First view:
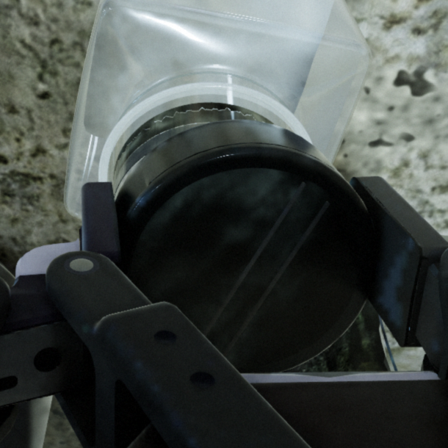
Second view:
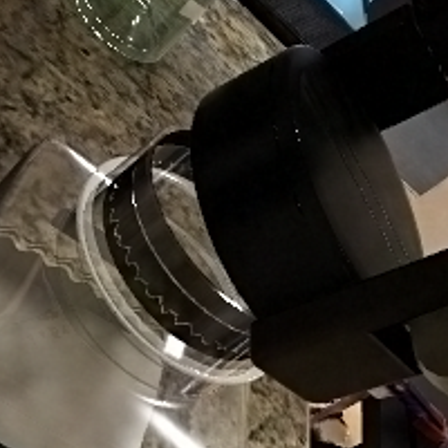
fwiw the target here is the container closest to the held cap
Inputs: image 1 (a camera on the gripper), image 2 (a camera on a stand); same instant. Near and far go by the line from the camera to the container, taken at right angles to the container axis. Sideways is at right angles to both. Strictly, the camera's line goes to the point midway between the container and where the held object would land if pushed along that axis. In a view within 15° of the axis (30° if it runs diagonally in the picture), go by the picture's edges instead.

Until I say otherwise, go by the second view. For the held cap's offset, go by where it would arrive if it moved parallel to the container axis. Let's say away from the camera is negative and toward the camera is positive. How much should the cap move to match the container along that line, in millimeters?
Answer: -2.5 mm

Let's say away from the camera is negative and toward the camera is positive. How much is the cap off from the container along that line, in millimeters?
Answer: +2.5 mm

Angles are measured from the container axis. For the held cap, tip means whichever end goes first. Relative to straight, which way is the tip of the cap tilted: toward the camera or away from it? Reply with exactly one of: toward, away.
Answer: toward

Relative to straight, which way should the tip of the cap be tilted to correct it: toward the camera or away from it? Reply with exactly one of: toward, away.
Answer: away
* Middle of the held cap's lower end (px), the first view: (227, 232)
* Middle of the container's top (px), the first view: (207, 217)
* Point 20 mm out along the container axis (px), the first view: (209, 273)
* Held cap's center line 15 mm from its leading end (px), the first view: (240, 263)
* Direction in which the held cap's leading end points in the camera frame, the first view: [0.02, -0.38, 0.92]
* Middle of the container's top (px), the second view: (243, 222)
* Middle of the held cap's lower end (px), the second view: (276, 220)
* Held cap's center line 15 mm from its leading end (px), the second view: (344, 191)
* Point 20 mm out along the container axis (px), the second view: (315, 163)
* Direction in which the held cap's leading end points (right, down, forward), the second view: [-0.83, 0.34, 0.45]
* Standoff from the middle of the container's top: 7.3 mm
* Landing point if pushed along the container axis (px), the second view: (250, 240)
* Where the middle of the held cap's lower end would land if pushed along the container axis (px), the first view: (225, 213)

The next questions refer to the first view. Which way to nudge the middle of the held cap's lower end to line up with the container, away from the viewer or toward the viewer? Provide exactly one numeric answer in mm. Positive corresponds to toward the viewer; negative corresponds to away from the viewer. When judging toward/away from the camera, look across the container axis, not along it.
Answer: -1.1
